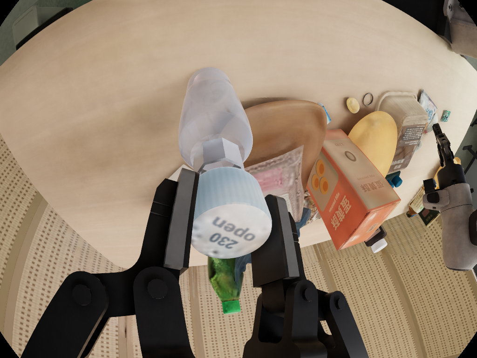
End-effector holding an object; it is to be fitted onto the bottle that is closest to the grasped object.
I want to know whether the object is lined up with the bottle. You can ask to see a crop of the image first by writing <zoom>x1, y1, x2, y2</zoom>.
<zoom>150, 100, 340, 290</zoom>
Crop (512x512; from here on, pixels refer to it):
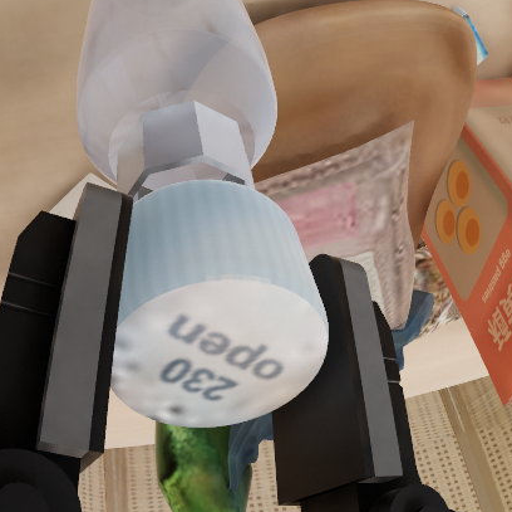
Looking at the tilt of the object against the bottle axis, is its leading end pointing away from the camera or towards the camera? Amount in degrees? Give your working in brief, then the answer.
Leading end at [200, 264]
20 mm back along its center line: [215, 353]
If it were straight, that would be at [216, 367]
The difference has a component of 12.5 px towards the camera
At about 3.41 px/mm, that's 12.5 / 3.41 = 3.7 mm
Its rear end leans asin(3.7 / 20) = 11° that way, so its leading end points away from the camera
=> 11° away
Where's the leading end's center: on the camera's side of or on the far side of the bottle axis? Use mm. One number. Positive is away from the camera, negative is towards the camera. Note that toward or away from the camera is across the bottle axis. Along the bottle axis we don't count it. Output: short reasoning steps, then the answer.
Leading end at [200, 264], bottle at [190, 213]
Gap along the axis ≈ 16.2 mm
Pushed straight on, it lands at [190, 199]
Its miss has a component of 13.6 px towards the camera
Scale that way ≈ 3.77 px/mm
Offset = 13.6 / 3.77 = 3.6 mm
=> -3.6
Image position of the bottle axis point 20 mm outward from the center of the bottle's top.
[202, 295]
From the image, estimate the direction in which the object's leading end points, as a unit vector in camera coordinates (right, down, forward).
[-0.16, -0.55, 0.82]
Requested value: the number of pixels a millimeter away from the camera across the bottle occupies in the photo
3.7
